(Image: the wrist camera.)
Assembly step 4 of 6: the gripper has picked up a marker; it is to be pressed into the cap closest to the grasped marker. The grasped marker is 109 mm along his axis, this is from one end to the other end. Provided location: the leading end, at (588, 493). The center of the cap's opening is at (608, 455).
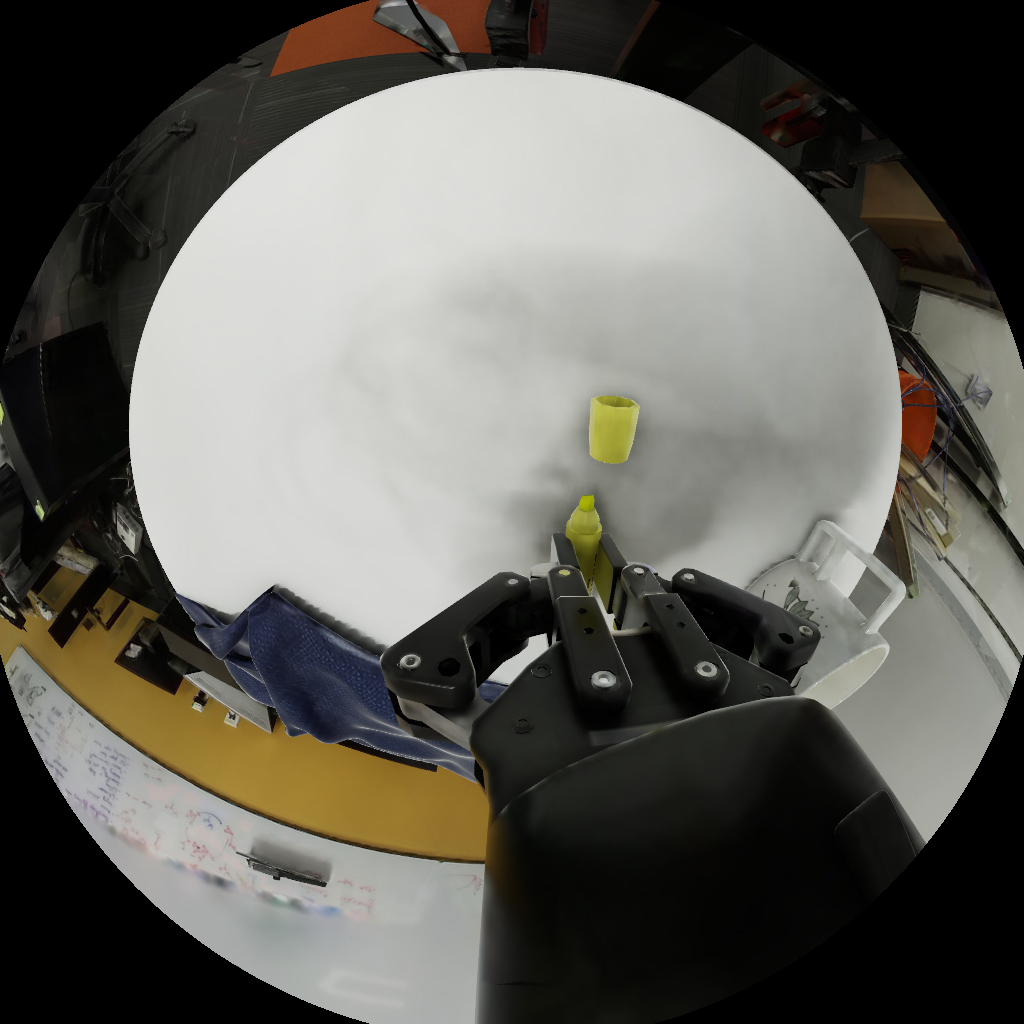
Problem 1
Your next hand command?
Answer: Tilt the marker's rear end 3.9° away from the camera, pivoting on its leading end. Move the marker 6 mm right and 6 mm away from the camera. Then push it straight in.

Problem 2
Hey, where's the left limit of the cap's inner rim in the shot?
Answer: (591, 452)

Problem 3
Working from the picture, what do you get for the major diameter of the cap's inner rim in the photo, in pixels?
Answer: 35

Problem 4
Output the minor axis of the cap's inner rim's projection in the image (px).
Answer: 14

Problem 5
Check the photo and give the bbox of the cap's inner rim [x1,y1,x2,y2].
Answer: [591, 448, 626, 463]

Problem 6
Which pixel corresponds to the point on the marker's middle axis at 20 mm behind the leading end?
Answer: (584, 533)

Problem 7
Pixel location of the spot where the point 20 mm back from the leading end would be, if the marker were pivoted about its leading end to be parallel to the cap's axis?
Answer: (583, 531)

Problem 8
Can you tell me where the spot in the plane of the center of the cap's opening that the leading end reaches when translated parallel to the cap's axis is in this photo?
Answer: (593, 459)
